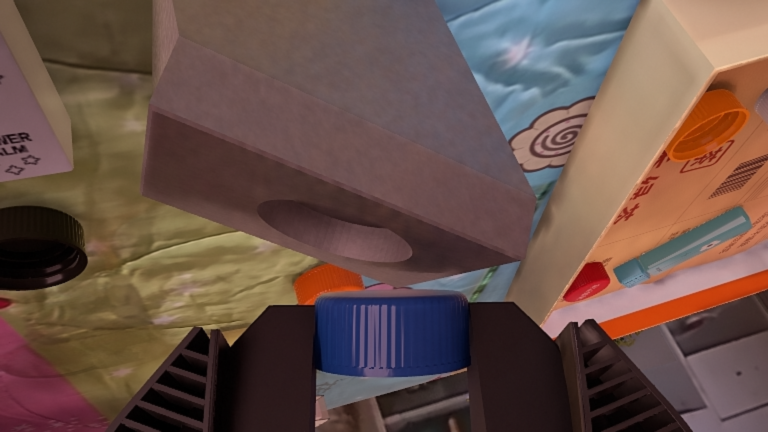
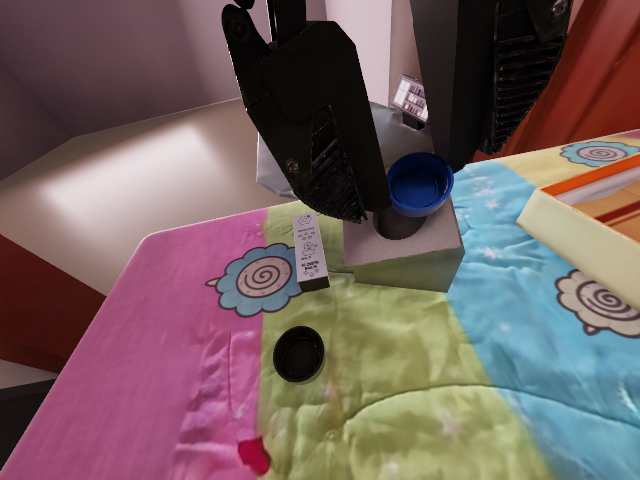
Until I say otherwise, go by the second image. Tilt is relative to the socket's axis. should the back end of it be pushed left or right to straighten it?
left
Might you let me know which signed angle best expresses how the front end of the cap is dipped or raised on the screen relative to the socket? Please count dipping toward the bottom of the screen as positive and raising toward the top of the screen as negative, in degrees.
-7°
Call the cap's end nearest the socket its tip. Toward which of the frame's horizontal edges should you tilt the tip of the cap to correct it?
Toward the bottom edge
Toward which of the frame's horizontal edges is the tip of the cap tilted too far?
Toward the top edge
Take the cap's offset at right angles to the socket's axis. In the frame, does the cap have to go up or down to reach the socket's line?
It has to go down in the frame.
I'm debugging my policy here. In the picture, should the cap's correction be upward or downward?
Downward
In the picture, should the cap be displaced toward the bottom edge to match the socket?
Yes
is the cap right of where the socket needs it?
yes
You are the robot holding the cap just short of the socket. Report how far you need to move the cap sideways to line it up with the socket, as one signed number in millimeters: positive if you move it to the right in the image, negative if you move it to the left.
-13.4 mm
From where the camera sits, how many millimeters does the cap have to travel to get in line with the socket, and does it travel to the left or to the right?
13.4 mm, to the left
